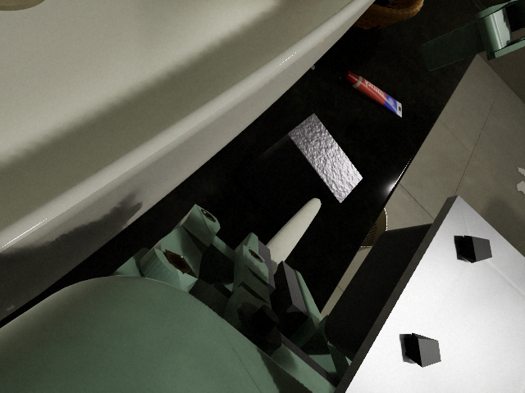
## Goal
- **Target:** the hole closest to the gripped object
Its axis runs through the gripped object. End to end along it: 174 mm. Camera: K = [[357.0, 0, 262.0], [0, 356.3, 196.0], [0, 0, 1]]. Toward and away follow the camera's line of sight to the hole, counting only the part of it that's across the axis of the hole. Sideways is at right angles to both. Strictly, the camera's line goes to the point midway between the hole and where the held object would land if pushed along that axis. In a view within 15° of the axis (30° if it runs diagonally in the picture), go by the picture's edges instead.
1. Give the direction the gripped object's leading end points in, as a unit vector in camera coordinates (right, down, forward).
[0.60, -0.65, 0.47]

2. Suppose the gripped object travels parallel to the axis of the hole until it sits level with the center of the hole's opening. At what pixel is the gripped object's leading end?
(326, 191)

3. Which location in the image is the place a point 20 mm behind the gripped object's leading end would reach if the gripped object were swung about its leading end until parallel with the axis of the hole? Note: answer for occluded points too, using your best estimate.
(299, 220)

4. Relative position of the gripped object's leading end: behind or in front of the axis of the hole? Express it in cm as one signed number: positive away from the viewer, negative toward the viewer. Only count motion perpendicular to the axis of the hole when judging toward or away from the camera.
-0.56

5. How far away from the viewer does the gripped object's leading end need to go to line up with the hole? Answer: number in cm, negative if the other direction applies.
0.56

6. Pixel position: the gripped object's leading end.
(318, 199)

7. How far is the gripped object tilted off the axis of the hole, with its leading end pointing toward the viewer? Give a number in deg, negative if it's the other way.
8

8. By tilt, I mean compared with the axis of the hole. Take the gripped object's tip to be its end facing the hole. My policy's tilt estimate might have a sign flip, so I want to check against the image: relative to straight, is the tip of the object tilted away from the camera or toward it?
The tip is tilted toward the camera.

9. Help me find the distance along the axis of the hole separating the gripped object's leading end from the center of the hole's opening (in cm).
0.89

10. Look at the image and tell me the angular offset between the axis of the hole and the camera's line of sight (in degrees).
48

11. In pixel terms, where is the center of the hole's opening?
(320, 194)

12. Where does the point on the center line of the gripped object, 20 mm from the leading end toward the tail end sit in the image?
(299, 223)
